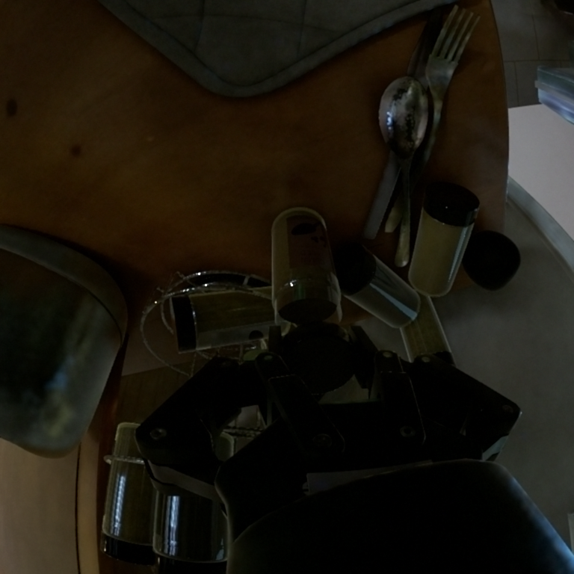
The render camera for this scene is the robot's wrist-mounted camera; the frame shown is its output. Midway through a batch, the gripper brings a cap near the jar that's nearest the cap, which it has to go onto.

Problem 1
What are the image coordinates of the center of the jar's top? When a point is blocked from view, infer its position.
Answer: (307, 307)
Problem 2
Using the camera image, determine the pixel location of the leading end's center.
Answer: (316, 352)
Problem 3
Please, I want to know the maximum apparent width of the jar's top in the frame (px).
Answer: 61 px
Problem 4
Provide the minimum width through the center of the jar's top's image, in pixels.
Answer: 37 px
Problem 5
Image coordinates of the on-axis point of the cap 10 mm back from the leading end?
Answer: (318, 363)
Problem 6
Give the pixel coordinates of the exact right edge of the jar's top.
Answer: (337, 303)
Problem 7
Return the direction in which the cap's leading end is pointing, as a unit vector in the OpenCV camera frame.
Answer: [-0.03, -0.44, 0.90]
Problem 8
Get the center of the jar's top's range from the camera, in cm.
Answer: 17.5 cm
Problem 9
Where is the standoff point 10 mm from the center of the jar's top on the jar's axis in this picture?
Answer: (308, 320)
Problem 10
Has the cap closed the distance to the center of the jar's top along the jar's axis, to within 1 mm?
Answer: No
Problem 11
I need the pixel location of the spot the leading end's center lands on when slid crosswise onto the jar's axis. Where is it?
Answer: (311, 345)
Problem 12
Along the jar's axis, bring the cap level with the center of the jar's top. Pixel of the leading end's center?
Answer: (312, 315)
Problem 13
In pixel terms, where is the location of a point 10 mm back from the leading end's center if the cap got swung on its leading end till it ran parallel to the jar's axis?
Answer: (318, 367)
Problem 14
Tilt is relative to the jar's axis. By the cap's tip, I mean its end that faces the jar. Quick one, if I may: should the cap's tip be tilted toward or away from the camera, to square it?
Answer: Toward
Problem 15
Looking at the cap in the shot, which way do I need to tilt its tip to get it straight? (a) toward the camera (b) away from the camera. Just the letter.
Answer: a
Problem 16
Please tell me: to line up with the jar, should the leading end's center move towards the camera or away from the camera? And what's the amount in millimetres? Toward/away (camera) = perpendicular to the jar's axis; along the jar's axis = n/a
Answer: Towards, 8.5 mm
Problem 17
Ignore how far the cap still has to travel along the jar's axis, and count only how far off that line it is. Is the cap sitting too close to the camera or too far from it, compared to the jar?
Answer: Too far
